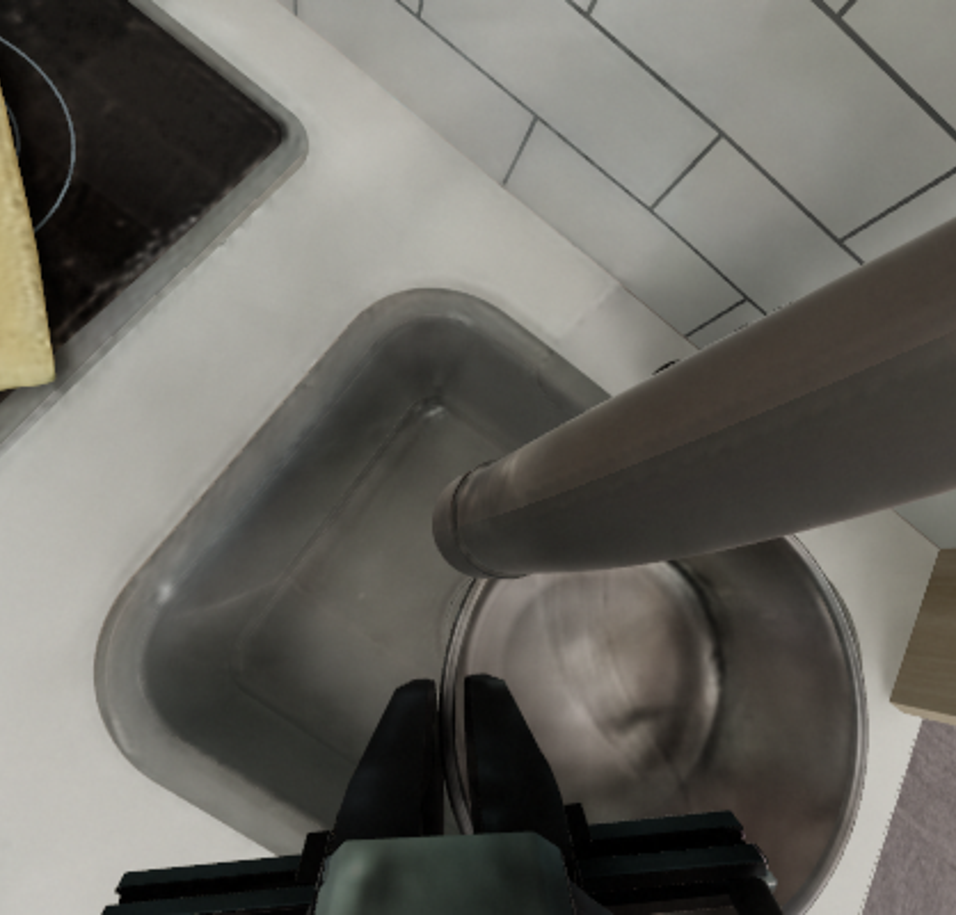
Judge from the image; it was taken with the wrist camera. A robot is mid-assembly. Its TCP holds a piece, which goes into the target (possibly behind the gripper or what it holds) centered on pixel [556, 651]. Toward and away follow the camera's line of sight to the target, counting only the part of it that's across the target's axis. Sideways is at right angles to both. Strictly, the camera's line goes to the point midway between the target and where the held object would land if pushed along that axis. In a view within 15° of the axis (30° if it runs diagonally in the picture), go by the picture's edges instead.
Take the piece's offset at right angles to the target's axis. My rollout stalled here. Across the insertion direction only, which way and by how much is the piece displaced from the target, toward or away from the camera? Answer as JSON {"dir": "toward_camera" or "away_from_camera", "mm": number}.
{"dir": "away_from_camera", "mm": 9.6}
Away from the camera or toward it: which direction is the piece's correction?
Toward the camera.
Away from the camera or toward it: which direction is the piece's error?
Away from the camera.
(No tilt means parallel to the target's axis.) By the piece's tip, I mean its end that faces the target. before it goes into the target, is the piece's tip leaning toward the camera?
no
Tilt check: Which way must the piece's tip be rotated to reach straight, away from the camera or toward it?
The tip must be rotated 3° toward the camera.
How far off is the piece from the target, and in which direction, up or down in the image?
2.7 mm down
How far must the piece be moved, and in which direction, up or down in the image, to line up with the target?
2.7 mm up
